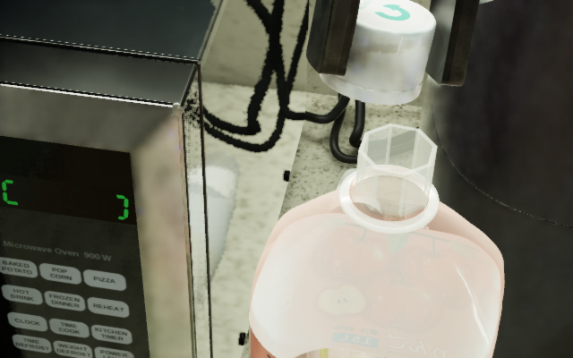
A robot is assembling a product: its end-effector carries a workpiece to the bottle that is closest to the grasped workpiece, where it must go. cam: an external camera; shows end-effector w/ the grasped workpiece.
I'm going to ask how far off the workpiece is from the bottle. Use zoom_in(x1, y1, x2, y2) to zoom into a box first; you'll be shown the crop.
zoom_in(240, 0, 470, 230)
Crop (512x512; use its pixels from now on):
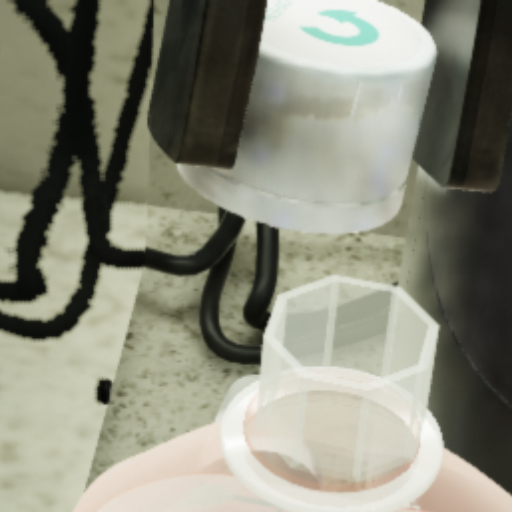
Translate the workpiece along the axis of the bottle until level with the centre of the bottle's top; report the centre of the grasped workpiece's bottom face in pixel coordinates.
[274, 327]
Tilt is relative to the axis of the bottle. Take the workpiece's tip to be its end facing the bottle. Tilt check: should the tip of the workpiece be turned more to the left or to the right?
right
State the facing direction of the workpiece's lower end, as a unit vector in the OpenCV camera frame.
[-0.17, 0.84, 0.52]
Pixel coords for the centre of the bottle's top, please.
[352, 331]
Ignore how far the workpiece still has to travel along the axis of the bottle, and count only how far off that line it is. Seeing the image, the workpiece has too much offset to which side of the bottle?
The left
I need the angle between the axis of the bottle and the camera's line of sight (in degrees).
49.8°
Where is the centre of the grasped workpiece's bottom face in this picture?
[288, 180]
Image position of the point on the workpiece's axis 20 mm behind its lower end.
[320, 44]
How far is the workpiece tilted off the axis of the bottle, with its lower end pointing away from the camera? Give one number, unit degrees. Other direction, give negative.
-11.5
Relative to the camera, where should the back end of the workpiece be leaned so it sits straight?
Toward the camera
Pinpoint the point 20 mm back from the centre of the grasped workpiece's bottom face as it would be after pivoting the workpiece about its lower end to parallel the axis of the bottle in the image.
[299, 56]
